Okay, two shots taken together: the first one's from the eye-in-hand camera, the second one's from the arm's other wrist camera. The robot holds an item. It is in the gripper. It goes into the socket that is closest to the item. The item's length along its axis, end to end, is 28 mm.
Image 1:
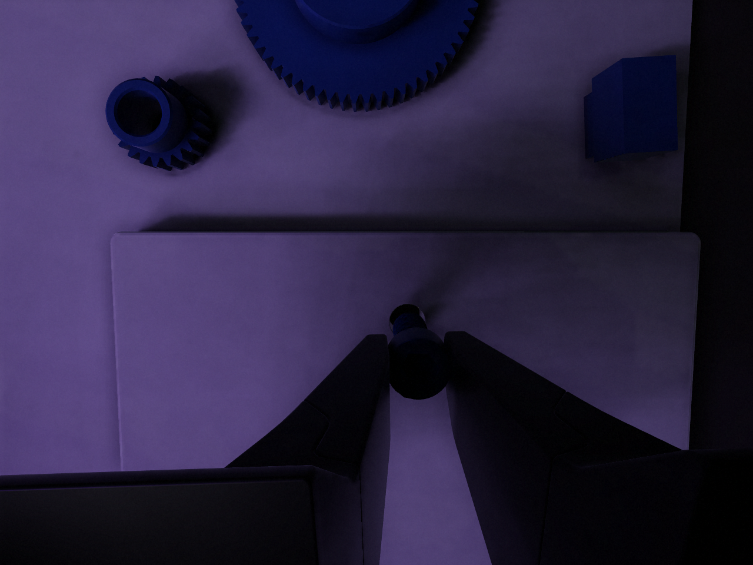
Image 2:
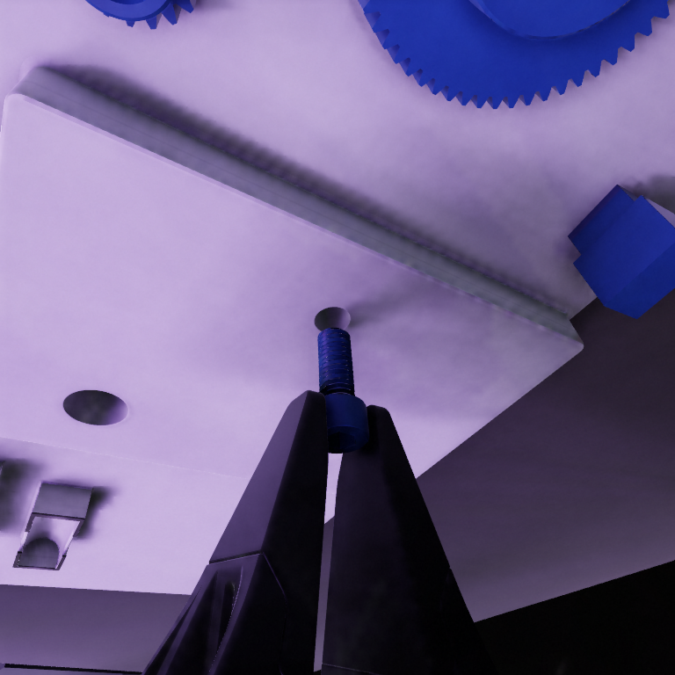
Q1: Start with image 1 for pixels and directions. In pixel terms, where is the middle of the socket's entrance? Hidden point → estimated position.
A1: (407, 321)
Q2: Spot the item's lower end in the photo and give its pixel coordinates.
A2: (409, 327)
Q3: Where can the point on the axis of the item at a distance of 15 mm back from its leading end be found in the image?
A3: (413, 346)
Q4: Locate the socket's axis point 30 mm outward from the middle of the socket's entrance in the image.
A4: (418, 347)
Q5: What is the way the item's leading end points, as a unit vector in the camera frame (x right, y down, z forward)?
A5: [-0.01, -0.19, 0.98]
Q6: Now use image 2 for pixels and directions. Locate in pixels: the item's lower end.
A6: (333, 336)
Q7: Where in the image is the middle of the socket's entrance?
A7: (332, 320)
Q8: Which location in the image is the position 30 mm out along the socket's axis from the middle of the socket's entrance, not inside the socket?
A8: (347, 418)
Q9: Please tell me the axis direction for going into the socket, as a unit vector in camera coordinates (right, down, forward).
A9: [-0.11, -0.72, 0.69]
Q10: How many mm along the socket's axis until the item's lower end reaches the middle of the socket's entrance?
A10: 5 mm
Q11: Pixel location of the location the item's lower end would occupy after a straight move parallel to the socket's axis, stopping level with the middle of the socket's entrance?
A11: (331, 322)
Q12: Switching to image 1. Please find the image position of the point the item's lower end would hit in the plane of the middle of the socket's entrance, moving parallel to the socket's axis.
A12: (407, 323)
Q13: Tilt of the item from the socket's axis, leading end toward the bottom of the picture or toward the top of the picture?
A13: up
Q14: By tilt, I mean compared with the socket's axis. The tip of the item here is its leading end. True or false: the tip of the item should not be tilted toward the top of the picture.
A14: True
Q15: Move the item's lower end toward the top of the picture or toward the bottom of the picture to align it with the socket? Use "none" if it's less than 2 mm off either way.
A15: none
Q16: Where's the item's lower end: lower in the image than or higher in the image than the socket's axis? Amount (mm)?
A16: 1 mm lower
